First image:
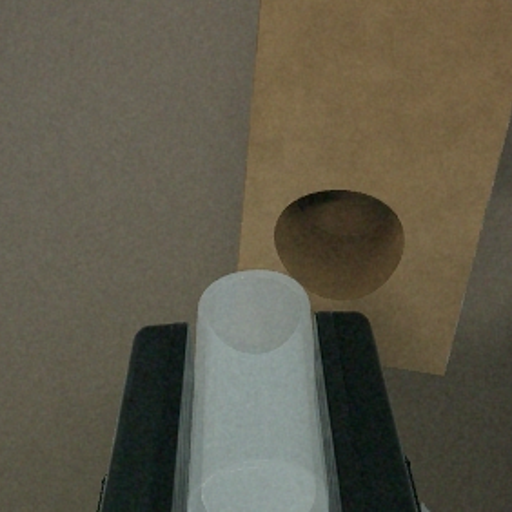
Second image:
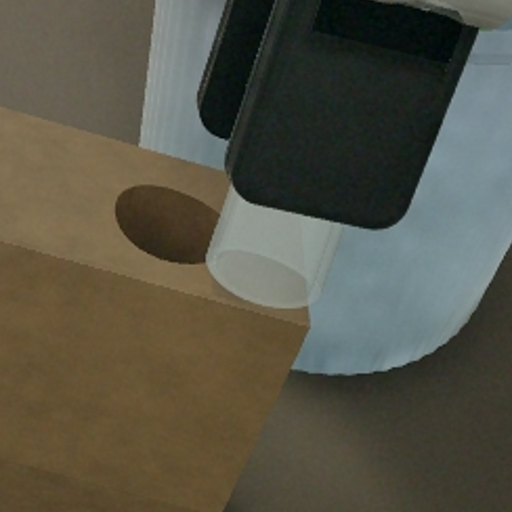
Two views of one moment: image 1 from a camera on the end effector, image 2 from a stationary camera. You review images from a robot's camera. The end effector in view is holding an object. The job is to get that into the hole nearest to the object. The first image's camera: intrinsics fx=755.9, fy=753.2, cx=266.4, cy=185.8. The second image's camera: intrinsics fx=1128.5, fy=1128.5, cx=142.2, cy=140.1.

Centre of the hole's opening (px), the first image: (338, 245)
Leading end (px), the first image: (254, 314)
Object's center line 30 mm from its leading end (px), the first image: (259, 482)
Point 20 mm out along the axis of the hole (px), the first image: (328, 336)
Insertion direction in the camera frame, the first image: [0.14, -0.44, 0.88]
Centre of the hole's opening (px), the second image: (173, 223)
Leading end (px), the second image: (261, 277)
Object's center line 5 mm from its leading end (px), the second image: (273, 243)
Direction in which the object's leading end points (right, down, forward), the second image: [-0.26, 0.90, 0.35]
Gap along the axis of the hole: 3 mm
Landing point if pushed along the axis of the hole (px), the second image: (255, 291)
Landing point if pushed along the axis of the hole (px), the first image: (257, 304)
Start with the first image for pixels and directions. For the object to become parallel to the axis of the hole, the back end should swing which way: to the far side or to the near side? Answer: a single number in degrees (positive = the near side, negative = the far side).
-2
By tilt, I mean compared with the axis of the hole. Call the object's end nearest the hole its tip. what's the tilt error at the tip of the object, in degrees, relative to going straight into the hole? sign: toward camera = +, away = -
-2°
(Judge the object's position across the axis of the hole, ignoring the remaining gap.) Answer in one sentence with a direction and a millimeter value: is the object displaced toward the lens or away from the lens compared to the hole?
It is displaced 12 mm away from the lens.
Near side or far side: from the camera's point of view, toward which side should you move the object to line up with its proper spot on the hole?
Near side
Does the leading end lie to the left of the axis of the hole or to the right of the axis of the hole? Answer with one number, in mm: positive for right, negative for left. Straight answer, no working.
-10
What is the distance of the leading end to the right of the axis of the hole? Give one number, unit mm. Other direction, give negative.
-10
